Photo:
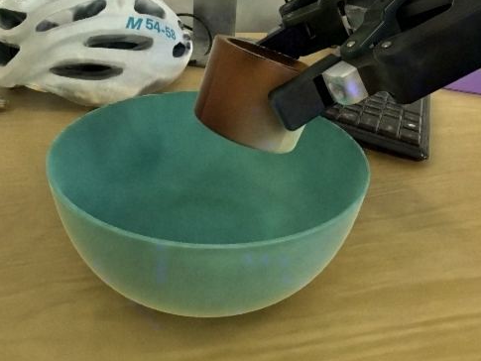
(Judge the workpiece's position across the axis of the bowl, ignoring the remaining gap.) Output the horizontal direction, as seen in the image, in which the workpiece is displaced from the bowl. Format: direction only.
right
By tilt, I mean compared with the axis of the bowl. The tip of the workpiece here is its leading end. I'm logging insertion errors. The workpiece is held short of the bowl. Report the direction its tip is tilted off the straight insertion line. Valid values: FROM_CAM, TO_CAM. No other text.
TO_CAM
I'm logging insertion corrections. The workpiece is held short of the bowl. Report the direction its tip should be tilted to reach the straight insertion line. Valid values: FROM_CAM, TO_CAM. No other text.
FROM_CAM
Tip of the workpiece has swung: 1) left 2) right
1
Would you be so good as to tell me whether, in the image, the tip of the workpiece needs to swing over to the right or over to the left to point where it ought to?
It needs to swing 17° over to the right.
